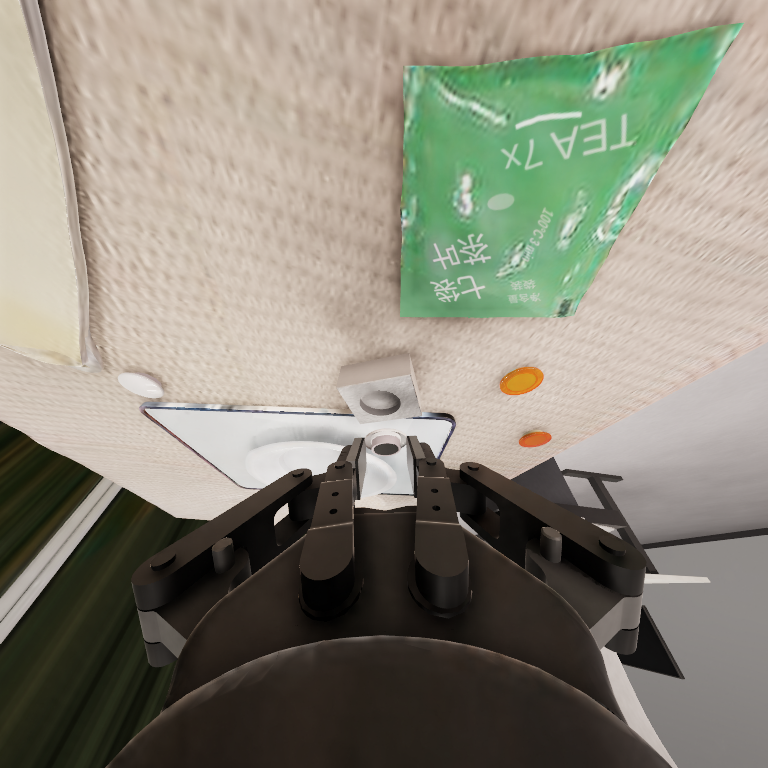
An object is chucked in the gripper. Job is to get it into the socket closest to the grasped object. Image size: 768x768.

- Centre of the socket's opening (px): (380, 404)
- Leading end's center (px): (385, 435)
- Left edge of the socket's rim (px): (359, 403)
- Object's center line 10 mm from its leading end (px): (386, 448)
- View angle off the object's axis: 60°
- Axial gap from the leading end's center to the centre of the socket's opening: 2.3 cm
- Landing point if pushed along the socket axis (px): (386, 408)
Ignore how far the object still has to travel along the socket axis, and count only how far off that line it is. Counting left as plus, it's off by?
-5 mm
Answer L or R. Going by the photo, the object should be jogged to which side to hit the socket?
L
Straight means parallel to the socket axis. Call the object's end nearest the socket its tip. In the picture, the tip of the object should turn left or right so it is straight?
right
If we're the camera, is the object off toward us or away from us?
away from us
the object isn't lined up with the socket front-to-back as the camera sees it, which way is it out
back, away from the camera
